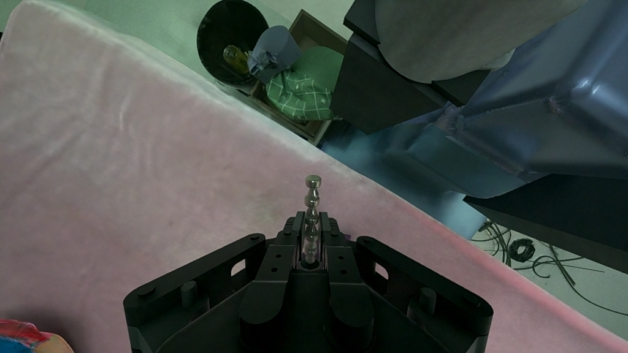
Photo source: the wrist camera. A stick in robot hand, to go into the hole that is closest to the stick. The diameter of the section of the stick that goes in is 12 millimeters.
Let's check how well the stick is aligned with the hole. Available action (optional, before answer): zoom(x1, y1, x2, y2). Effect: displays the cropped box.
zoom(250, 190, 350, 290)
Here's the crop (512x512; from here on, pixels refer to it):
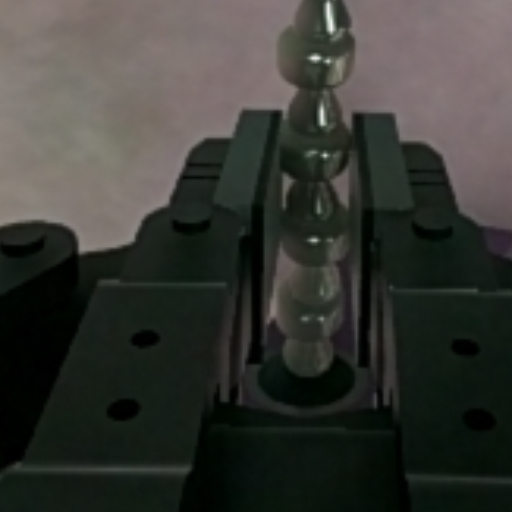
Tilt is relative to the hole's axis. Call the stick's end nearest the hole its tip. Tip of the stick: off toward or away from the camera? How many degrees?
Away, 17°
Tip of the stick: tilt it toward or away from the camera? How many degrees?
Toward, 17°
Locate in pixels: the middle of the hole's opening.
(306, 376)
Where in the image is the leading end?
(308, 360)
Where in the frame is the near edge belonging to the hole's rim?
(306, 407)
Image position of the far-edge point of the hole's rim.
(307, 349)
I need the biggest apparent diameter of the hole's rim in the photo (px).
99
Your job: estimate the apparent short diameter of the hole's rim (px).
58
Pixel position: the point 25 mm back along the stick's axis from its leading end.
(310, 250)
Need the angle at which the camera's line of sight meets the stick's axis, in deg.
42
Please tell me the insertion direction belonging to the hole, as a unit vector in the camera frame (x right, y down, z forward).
[-0.02, 0.99, 0.12]
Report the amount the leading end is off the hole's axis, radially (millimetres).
0.3
